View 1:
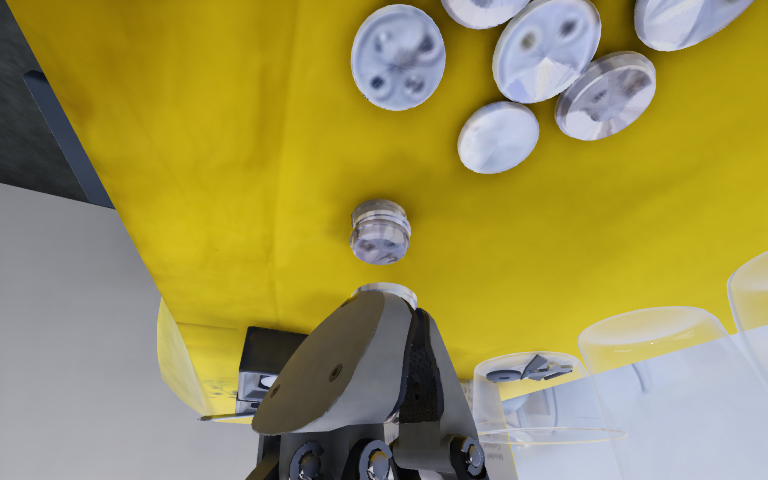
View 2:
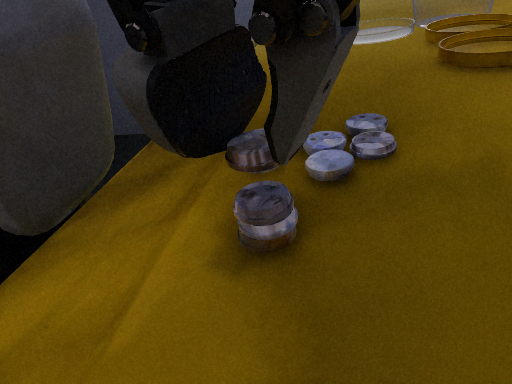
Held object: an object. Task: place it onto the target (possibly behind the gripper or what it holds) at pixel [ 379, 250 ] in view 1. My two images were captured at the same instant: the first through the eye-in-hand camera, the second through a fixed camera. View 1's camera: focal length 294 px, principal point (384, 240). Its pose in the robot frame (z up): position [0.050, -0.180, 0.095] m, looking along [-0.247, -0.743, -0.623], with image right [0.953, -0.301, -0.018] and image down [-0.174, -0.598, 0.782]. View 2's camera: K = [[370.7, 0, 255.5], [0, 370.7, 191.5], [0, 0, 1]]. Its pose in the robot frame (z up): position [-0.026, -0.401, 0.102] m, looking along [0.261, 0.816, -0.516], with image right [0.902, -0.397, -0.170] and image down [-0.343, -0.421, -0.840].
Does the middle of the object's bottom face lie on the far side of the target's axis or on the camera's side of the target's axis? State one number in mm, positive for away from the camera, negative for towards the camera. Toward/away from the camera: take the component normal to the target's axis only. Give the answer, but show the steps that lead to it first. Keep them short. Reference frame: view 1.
View 1: leading end at (383, 298), target at (379, 250)
View 2: leading end at (260, 156), target at (261, 194)
Let g be the gap along the axis, d the offset away from view 1's camera, and s the offset to the right in view 1
s ≈ 2.4 mm
In view 1 it looks 19.0 mm out along the axis: 0.8 g + 0.6 d - 0.01 s = 19.0
In view 2 it looks 14.4 mm out along the axis: 0.85 g - 0.52 d = 14.4
Solving: g = 20.0 mm, d = 5.0 mm
Answer: 5.0
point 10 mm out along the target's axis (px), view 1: (378, 269)
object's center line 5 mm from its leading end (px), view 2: (257, 144)
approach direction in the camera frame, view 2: [0.17, 0.84, 0.52]
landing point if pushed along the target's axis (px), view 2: (268, 199)
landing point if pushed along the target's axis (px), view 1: (384, 256)

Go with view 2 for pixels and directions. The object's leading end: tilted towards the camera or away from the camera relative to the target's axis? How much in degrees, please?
towards, 1 deg

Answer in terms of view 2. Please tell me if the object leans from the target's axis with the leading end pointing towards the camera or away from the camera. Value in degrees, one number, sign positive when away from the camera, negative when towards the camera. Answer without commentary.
-1

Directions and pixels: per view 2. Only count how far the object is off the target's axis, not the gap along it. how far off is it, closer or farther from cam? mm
closer, 5.0 mm
